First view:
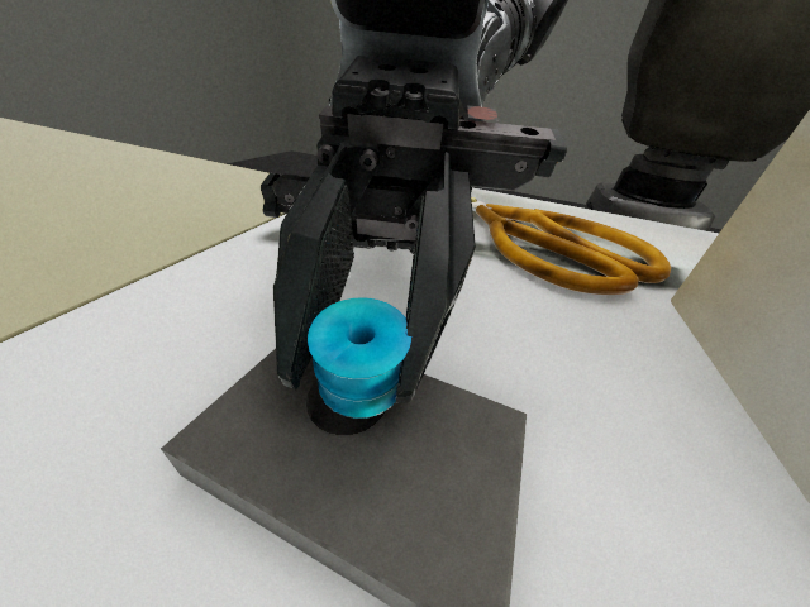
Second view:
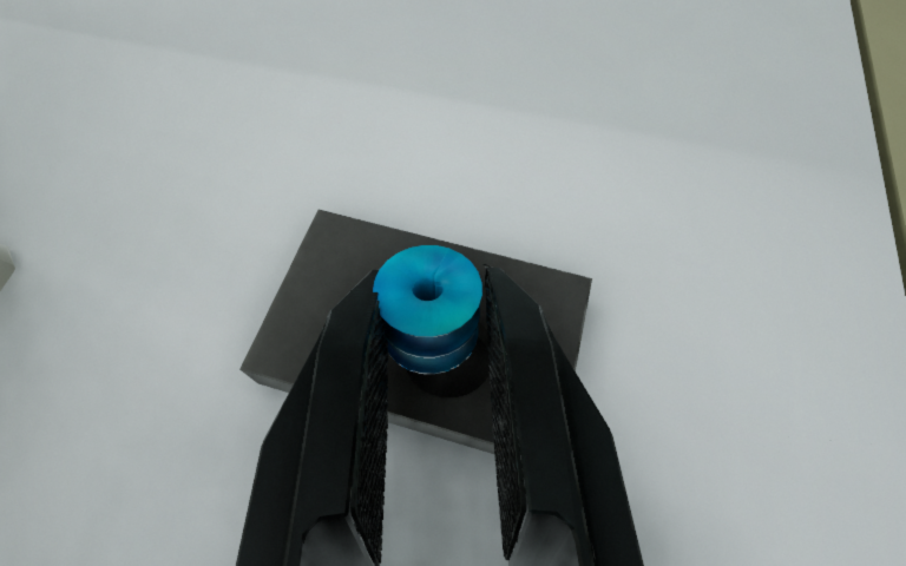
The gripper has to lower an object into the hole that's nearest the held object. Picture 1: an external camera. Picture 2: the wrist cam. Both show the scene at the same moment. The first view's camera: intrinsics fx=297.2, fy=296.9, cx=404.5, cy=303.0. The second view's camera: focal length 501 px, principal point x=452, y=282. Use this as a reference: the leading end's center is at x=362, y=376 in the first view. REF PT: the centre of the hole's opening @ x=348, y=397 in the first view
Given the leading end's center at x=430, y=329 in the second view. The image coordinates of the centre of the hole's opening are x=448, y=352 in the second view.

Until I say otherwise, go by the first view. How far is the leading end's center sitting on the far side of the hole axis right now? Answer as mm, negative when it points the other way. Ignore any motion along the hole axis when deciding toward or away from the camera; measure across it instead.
-2.4

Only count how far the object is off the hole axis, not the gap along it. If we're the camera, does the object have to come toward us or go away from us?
away from us

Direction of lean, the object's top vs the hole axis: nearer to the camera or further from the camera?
nearer

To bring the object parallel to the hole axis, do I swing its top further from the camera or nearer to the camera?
further

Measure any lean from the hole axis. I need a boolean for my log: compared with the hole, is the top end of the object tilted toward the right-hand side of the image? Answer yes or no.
no

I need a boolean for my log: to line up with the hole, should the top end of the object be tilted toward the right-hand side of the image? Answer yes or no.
yes
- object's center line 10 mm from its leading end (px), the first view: x=361, y=351
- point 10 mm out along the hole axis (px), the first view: x=347, y=372
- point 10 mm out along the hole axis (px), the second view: x=449, y=337
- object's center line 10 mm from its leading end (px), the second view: x=428, y=305
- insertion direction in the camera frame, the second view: [-0.01, 0.44, 0.90]
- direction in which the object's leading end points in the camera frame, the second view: [0.00, 0.57, 0.82]
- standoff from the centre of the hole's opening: 10.9 mm
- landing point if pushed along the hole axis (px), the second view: x=431, y=346
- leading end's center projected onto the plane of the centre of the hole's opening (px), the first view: x=361, y=404
